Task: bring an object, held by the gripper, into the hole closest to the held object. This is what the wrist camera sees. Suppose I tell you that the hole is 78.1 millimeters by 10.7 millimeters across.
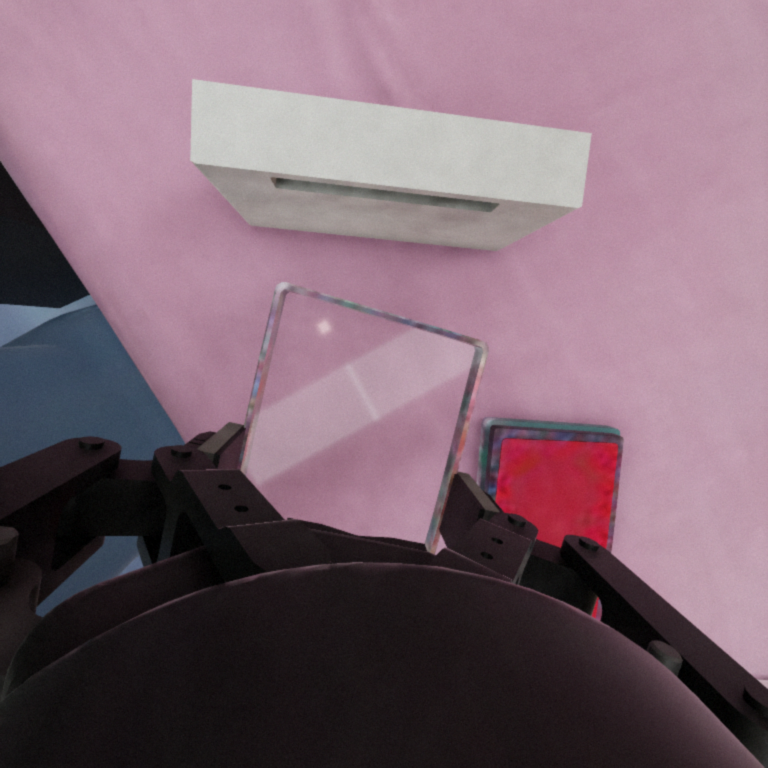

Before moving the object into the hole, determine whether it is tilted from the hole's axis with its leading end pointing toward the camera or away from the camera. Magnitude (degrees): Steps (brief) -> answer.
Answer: If it were straight, the object would be seen about 87° from end-on
It's seen about 86° from end-on
Its tail end leans 87 - 86 = 1° toward the camera, so its leading end points away from the camera
Answer: Away, 1°

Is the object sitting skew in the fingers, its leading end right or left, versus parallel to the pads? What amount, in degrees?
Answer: Right, 2°

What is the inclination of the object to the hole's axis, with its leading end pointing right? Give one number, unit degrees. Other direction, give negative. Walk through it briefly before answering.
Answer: Leading end at [387, 312]
50 mm back along its center line: [348, 446]
If it were straight, that would be at [376, 450]
The difference has a component of 27.4 px left
At about 2.74 px/mm, that's 27.4 / 2.74 = 10.0 mm
Its tail end leans asin(10.0 / 50) = 12° that way, so its leading end points right
Answer: 12

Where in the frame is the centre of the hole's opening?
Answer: [387, 195]

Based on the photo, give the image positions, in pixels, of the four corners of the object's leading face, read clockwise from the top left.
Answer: [279, 279], [491, 342], [482, 341], [283, 282]

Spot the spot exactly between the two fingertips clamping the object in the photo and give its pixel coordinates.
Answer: [346, 471]

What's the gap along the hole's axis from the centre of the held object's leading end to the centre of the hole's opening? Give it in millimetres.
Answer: 40.1 mm

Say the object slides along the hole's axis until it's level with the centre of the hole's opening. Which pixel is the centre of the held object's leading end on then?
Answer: [396, 193]
